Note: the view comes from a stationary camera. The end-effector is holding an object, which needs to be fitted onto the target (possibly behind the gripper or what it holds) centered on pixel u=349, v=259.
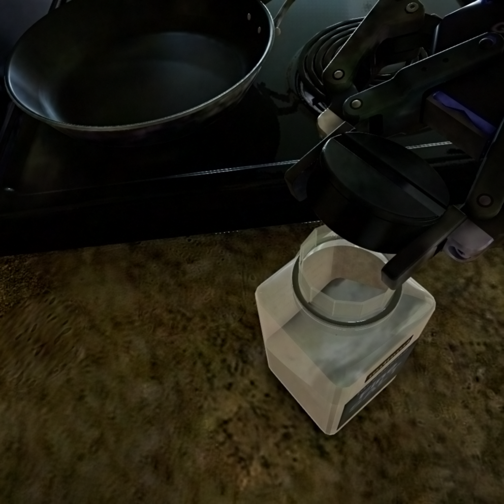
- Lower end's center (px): [365, 206]
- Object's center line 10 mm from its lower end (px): [376, 189]
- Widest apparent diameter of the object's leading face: 129 px
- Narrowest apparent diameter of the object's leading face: 71 px
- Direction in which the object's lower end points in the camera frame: [-0.26, 0.65, 0.71]
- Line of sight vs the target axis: 33.4°
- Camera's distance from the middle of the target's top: 20.7 cm
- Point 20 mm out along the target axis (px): [353, 234]
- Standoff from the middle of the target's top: 28.0 mm
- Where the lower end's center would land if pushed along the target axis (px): [358, 243]
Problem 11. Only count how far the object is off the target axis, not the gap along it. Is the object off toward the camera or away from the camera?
away from the camera
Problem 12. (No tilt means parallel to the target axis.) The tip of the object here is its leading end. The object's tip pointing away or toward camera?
toward
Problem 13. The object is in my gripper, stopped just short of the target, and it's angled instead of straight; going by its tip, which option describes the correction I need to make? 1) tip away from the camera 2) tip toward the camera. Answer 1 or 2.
1
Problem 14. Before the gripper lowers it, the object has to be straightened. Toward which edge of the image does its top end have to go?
Left
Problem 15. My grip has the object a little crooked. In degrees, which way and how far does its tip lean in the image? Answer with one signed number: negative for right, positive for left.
17.5°
